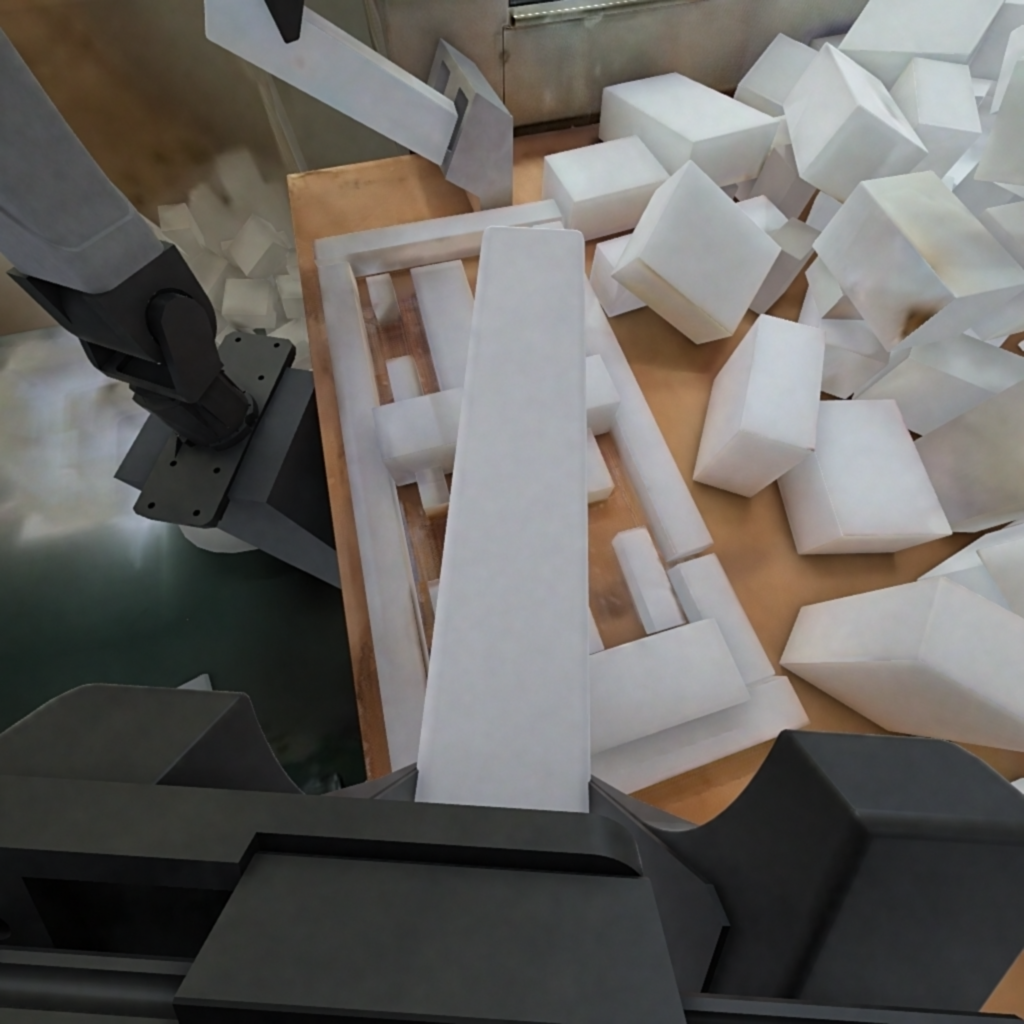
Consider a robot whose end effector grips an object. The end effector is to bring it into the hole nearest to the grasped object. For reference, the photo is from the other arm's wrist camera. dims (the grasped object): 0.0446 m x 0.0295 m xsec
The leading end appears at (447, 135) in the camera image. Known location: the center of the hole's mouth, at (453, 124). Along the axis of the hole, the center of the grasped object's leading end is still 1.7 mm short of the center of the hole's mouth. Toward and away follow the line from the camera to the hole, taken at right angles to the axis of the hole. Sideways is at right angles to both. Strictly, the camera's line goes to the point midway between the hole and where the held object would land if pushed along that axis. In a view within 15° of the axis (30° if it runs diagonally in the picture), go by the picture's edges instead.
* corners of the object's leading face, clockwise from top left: (454, 102), (458, 116), (441, 166), (437, 152)
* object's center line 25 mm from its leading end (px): (423, 121)
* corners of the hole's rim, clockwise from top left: (459, 85), (469, 101), (447, 161), (439, 145)
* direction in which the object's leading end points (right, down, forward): [0.84, 0.06, 0.54]
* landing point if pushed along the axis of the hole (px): (449, 136)
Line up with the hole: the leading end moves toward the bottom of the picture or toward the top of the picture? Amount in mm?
9.9 mm up
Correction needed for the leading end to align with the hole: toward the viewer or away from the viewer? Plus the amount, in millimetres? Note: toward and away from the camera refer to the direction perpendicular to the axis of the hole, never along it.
Hard to tell from this view: somewhere between 10.0 mm toward and 1.0 mm away. A closer look or another angle would help.
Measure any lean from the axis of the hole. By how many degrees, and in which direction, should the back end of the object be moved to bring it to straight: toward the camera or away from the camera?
4.6°, toward the camera
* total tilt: 4.6°
